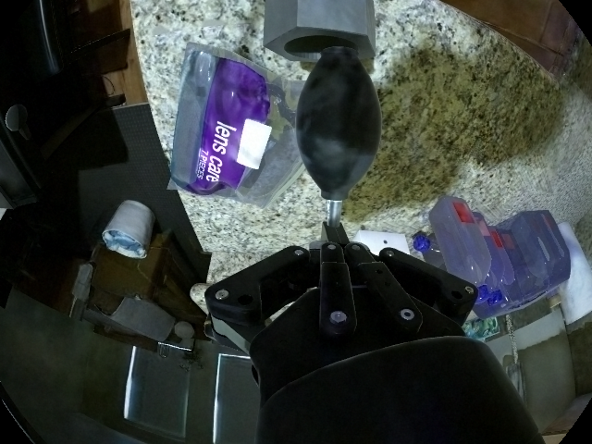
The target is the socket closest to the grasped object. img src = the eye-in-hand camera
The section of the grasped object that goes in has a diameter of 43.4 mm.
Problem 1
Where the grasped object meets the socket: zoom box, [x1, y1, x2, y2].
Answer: [170, 0, 490, 320]
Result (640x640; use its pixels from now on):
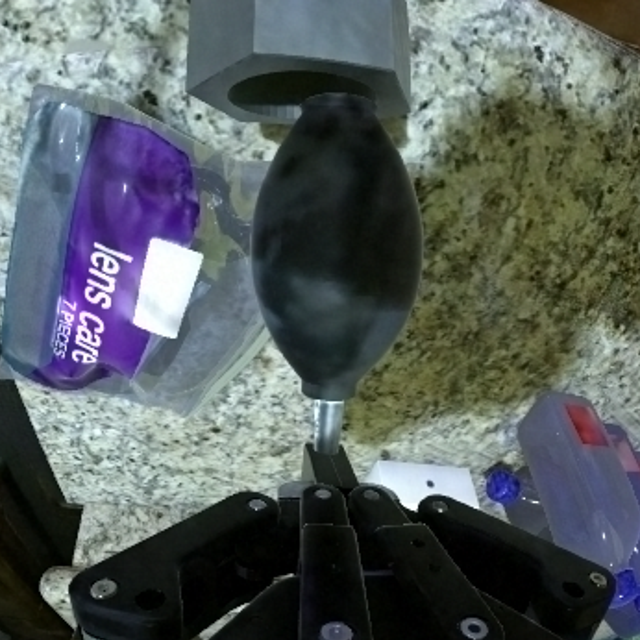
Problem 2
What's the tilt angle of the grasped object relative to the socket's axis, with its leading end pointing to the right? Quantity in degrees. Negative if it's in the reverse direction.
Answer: -1
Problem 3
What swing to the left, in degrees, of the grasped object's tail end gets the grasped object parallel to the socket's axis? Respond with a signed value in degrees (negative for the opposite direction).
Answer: 1
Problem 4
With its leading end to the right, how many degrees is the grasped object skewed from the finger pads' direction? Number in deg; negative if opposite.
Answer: -2
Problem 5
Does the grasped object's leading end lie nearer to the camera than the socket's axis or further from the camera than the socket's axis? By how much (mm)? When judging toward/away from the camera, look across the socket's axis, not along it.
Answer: 2.6 mm nearer
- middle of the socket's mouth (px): (303, 98)
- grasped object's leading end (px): (339, 104)
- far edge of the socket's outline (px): (305, 119)
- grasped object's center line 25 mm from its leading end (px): (339, 177)
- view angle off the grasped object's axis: 70°
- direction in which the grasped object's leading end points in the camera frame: [0.01, -0.93, -0.36]
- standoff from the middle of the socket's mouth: 2.8 mm
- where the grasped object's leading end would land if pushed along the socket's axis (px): (339, 97)
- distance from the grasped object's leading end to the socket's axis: 11.6 mm
